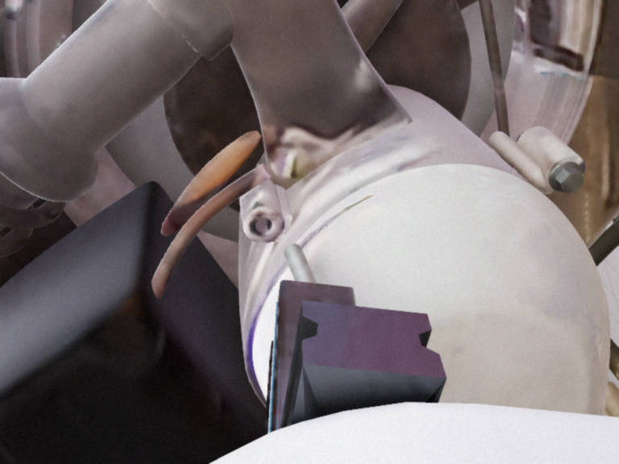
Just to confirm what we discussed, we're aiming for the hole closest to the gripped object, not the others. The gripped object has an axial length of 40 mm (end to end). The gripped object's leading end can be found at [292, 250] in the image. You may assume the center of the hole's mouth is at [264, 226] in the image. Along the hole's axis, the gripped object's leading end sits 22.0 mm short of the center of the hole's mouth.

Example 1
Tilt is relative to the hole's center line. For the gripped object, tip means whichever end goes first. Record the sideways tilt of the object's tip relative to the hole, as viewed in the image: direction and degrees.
Left, 7°
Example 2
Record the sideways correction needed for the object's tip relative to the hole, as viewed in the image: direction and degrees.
Right, 7°
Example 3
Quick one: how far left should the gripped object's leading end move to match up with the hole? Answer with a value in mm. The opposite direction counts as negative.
7.8
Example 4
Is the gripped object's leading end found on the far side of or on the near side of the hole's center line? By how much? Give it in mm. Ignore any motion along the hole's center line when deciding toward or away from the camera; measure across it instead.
Near side, 3.5 mm
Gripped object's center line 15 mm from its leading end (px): [304, 277]
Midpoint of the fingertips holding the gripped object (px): [310, 323]
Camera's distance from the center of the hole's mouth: 20.8 cm
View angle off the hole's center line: 33 degrees
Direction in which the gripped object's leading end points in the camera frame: [-0.27, -0.53, 0.81]
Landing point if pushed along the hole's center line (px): [284, 214]
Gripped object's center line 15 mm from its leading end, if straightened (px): [298, 278]
